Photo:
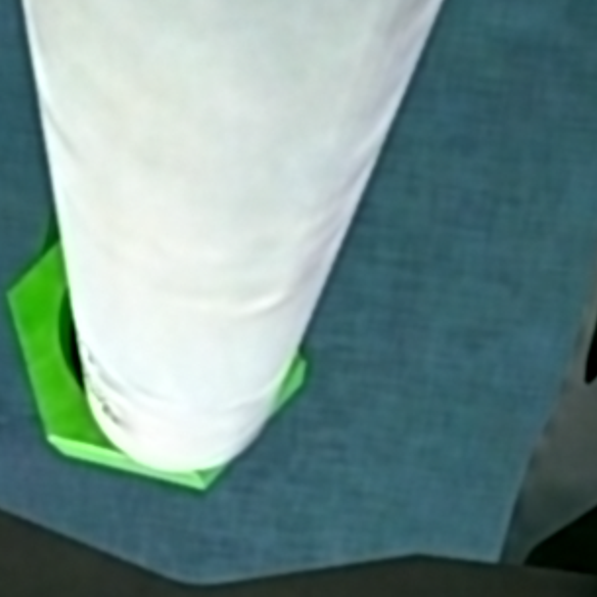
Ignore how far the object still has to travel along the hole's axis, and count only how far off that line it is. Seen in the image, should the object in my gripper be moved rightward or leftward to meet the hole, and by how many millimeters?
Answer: Leftward, 5.5 mm
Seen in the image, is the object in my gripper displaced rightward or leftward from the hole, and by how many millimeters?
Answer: Rightward, 5.5 mm
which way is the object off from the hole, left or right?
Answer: right
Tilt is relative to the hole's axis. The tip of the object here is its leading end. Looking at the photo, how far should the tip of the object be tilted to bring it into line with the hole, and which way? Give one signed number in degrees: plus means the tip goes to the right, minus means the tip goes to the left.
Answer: 4°
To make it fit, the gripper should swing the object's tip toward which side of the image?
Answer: Right
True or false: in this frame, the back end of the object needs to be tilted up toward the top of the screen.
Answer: False
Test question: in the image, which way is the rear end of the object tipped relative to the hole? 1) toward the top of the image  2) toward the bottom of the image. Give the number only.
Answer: 1
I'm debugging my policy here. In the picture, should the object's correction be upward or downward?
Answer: Upward
